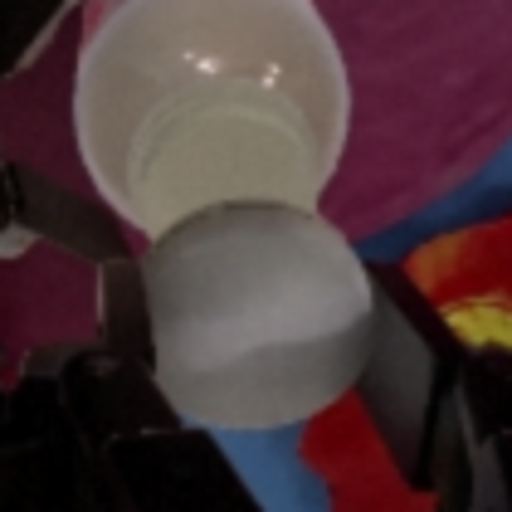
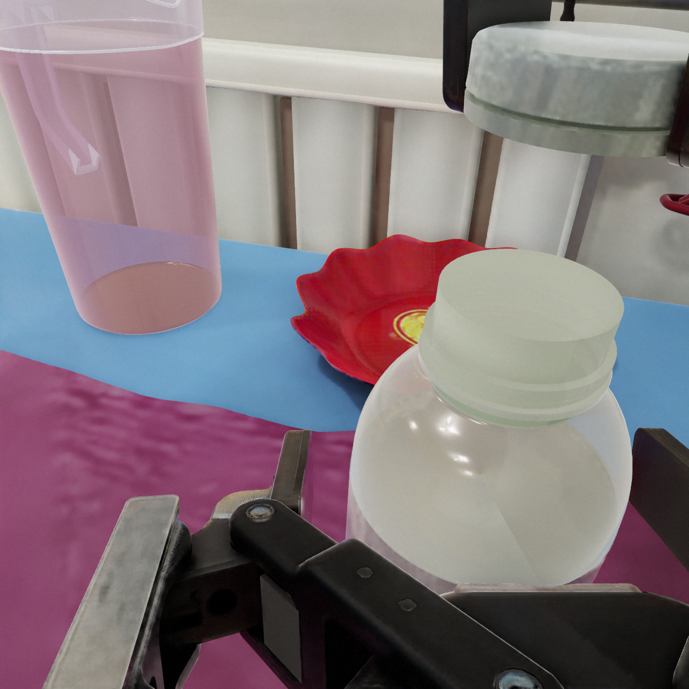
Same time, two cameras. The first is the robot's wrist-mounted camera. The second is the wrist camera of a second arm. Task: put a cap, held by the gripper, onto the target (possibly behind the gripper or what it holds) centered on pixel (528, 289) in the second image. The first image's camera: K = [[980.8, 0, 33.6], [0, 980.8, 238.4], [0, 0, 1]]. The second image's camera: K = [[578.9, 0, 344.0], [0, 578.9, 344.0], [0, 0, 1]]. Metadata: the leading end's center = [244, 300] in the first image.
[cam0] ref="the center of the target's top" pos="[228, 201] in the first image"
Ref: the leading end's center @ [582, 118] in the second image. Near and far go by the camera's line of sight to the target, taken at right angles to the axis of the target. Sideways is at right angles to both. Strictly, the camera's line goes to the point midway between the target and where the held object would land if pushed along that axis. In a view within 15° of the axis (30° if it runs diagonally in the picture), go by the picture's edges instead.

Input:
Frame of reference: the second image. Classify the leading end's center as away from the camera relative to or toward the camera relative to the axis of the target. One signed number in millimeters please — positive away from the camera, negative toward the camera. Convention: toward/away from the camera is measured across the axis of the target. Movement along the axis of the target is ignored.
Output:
2.7
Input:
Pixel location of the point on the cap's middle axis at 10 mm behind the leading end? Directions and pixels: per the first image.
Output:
[252, 332]
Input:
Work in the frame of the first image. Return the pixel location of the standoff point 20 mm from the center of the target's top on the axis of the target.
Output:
[241, 249]
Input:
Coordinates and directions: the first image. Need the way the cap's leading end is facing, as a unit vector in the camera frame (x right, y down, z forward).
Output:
[0.06, -0.47, 0.88]
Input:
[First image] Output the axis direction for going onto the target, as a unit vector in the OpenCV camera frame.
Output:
[0.06, -0.47, 0.88]
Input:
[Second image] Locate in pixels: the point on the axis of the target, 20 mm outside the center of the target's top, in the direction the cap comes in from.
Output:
[551, 190]
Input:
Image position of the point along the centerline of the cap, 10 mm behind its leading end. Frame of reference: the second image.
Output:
[599, 51]
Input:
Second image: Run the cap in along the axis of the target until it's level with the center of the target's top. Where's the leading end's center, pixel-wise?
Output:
[542, 285]
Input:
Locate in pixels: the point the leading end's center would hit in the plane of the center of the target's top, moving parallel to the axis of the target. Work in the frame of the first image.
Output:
[223, 216]
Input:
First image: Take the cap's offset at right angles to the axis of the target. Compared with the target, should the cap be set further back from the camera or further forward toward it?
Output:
Further forward
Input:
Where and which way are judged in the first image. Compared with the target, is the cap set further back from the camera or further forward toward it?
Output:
Further back
